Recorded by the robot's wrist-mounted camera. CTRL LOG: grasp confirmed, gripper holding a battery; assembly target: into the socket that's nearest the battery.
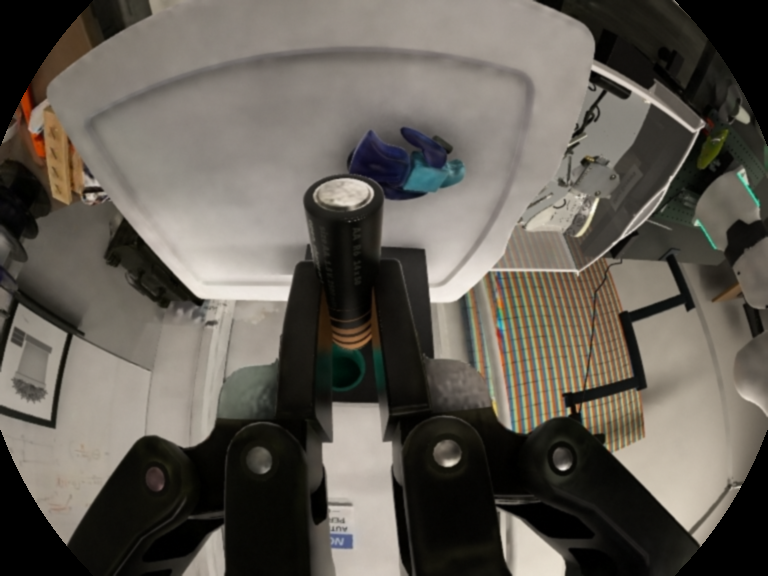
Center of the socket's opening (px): (339, 366)
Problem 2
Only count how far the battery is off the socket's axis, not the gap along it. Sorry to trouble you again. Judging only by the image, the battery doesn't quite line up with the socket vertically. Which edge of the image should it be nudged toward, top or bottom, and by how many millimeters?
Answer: Bottom, 5.2 mm
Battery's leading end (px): (352, 331)
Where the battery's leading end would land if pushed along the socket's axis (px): (352, 354)
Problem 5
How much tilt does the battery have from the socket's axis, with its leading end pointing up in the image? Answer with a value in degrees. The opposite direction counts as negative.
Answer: -8.2
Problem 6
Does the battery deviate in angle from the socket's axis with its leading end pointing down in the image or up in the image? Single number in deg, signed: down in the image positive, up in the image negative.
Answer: 8.2
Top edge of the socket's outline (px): (341, 345)
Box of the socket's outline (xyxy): [318, 345, 361, 387]
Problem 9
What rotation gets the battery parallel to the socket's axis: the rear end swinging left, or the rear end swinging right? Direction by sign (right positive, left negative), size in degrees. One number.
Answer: 2.1
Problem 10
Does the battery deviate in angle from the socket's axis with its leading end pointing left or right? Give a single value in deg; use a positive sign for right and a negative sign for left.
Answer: 2.1
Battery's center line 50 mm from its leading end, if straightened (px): (350, 224)
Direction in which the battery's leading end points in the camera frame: [-0.06, 0.59, 0.81]
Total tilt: 8.4°
